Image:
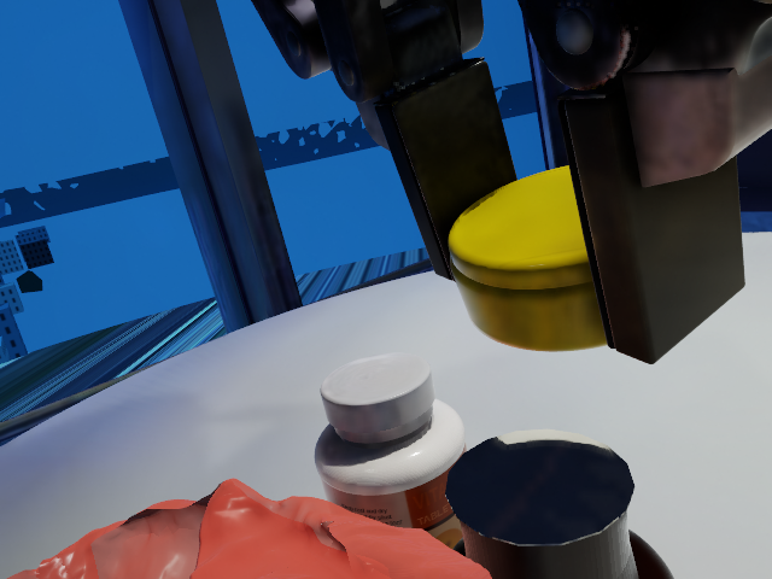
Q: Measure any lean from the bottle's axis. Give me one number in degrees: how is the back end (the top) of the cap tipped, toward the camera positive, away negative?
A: +13°

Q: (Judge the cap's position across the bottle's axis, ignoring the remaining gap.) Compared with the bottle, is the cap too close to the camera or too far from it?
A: Too far

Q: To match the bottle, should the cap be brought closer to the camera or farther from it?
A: Closer

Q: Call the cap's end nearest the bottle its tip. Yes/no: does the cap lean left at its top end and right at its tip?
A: yes

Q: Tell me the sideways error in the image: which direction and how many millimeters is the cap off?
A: Right, 11.7 mm

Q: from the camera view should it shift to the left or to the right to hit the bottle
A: to the left
